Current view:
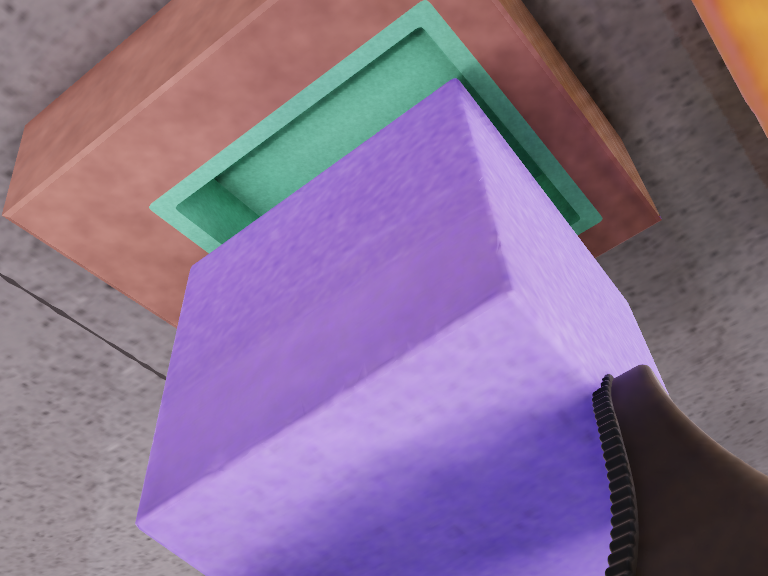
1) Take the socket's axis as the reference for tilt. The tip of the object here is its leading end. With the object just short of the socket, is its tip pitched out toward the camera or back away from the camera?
Back away from the camera

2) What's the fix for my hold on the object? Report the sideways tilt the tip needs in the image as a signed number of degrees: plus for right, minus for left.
-2°

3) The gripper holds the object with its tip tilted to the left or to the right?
The tip is tilted to the right.

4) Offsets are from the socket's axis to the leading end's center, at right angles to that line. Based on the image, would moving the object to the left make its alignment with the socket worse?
No
